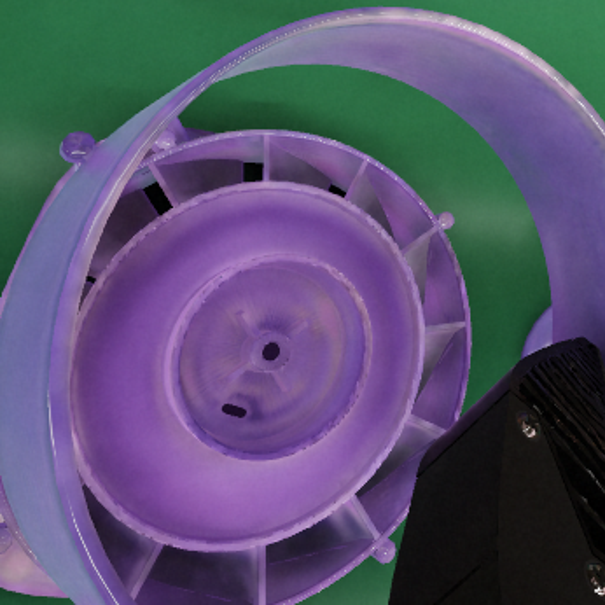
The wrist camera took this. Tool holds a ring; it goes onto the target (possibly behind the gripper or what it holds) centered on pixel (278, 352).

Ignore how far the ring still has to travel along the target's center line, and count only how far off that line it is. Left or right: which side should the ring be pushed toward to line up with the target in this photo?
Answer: left
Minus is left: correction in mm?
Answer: -5 mm
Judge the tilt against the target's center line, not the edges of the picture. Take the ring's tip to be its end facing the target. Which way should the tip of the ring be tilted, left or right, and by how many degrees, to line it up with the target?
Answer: Right, 6 degrees
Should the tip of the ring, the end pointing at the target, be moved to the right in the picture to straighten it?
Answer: Yes
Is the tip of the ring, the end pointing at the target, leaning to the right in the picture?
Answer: No
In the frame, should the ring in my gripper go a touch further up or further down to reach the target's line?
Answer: down
